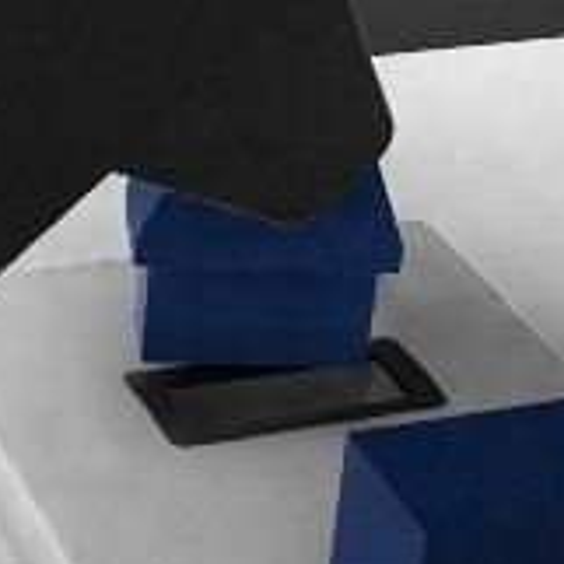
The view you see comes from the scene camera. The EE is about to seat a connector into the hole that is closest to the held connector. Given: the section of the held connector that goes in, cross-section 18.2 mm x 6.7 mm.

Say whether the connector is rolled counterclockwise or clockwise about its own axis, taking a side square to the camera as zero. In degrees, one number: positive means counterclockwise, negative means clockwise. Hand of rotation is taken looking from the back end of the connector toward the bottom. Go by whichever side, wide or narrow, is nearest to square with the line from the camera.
10
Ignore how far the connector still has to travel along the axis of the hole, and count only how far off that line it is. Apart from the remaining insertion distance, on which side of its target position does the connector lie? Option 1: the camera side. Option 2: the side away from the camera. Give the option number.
2
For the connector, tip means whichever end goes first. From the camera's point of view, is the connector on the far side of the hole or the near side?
The far side
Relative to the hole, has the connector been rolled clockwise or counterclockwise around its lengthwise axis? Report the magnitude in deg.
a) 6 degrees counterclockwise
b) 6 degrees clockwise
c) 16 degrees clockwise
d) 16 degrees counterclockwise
c
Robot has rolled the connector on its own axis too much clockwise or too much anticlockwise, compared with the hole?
clockwise
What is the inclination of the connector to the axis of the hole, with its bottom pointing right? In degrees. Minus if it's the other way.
-1
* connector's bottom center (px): (248, 344)
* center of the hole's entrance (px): (288, 389)
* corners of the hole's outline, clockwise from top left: (159, 382), (377, 351), (416, 396), (193, 430)
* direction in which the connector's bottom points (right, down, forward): [-0.08, 0.84, 0.54]
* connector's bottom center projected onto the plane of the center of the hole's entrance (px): (246, 372)
